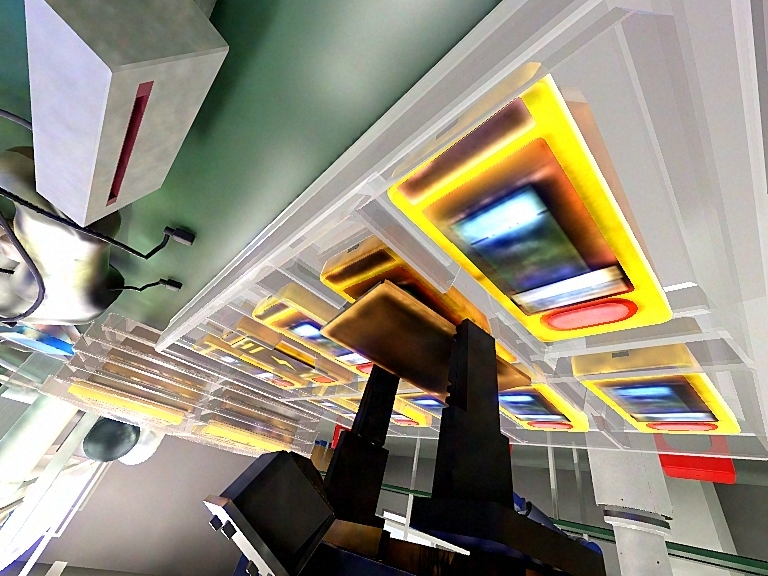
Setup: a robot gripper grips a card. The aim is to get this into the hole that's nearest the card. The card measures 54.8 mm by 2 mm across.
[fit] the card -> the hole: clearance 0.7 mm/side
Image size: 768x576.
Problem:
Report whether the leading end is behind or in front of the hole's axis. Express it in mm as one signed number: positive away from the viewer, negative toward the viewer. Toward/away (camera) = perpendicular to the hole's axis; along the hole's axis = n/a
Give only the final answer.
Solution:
-1.5
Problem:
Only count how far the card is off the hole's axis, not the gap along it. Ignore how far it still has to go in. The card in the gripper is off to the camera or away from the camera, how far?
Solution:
To the camera, 1.5 mm.
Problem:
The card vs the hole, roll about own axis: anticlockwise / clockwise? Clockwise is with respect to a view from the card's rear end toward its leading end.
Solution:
clockwise
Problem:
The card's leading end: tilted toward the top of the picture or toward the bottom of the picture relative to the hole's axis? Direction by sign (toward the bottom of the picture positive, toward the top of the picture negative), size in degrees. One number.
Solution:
+14
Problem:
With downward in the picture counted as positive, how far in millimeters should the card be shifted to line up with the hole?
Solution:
+17.1 mm
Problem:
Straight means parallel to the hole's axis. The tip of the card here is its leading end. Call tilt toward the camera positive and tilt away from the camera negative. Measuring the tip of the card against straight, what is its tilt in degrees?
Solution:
-6°
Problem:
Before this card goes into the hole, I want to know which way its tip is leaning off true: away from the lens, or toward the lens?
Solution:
Away from the lens
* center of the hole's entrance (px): (124, 157)
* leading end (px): (346, 309)
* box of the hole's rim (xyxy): [107, 94, 149, 200]
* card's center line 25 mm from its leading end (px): (392, 336)
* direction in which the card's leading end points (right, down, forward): [-0.78, -0.52, -0.33]
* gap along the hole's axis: 86.2 mm
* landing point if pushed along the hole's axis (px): (169, 123)
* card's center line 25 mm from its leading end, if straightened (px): (382, 346)
